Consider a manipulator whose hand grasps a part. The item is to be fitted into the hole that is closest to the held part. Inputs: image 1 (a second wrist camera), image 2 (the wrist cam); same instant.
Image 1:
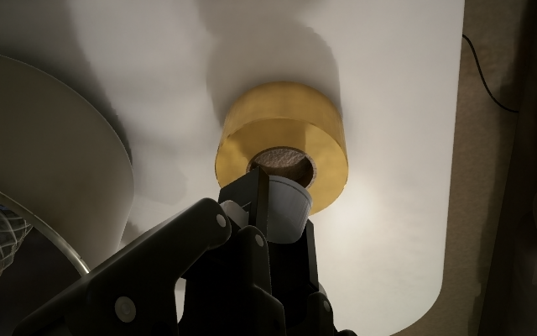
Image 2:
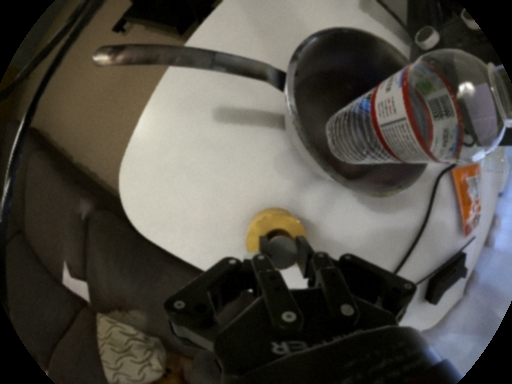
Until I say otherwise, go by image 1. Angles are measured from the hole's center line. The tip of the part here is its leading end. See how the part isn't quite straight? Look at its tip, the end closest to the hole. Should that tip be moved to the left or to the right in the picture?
Left
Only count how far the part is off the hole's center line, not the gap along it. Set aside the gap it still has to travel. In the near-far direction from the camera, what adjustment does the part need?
Move it farther from the camera.
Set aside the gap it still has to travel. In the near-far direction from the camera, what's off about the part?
It's too near the camera.
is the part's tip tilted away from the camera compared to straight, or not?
no
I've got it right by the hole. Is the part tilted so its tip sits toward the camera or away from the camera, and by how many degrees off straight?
Tip toward the camera, 13°
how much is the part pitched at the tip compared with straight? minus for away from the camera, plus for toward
+13°
